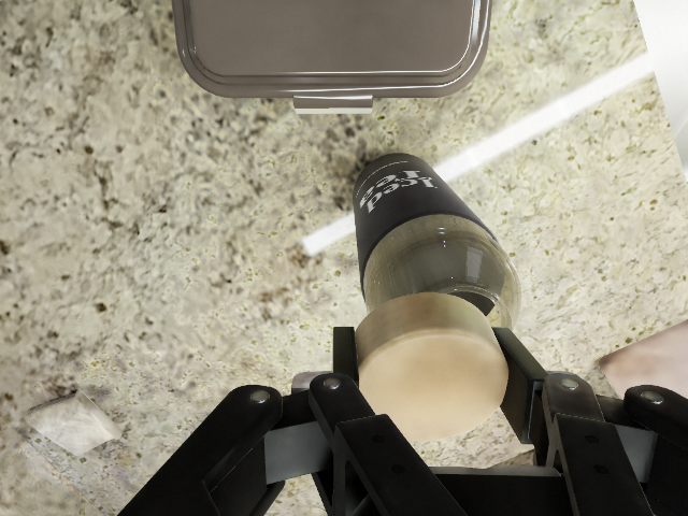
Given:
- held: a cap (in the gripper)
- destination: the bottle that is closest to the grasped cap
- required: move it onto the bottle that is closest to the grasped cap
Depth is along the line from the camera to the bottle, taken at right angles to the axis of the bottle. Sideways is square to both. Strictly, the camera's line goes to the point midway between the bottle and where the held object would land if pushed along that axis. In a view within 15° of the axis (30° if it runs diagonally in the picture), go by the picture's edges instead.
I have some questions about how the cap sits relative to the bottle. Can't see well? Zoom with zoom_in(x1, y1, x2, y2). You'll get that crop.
zoom_in(240, 150, 560, 470)
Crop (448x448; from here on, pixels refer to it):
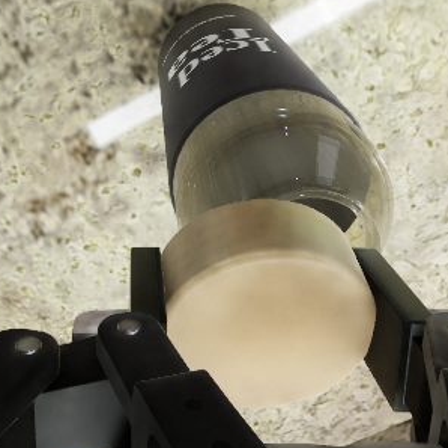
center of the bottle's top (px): (305, 259)
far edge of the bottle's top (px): (326, 318)
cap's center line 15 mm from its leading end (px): (262, 319)
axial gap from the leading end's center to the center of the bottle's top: 12 mm
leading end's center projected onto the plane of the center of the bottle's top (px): (245, 250)
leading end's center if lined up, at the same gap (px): (316, 284)

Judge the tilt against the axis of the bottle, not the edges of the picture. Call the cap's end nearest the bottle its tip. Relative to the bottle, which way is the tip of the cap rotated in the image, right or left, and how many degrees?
Right, 3 degrees

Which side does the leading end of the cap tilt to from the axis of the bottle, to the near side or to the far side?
near side

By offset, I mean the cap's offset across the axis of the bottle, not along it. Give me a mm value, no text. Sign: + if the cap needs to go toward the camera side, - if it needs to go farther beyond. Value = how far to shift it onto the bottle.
-9
